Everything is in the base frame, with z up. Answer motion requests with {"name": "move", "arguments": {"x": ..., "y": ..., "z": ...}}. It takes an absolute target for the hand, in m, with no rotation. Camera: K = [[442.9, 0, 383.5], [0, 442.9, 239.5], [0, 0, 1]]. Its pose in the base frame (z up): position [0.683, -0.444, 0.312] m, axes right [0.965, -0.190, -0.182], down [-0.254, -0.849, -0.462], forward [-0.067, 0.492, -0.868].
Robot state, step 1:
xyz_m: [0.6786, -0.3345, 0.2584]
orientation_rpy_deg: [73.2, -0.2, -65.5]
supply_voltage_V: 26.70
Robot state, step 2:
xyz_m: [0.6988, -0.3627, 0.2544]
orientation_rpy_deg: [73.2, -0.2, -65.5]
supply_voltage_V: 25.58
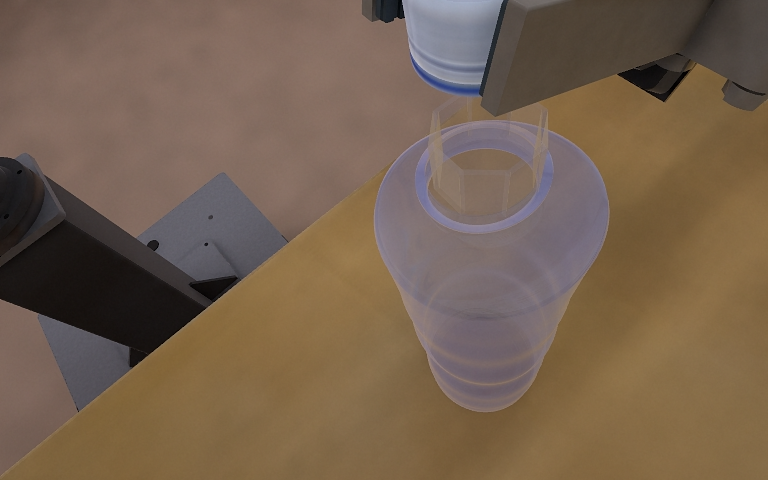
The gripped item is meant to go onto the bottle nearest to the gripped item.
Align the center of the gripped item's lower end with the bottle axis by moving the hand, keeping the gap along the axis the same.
{"name": "move", "arguments": {"x": 0.6945, "y": -0.3820, "z": 0.2544}}
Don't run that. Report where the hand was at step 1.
[0.6786, -0.3345, 0.2584]
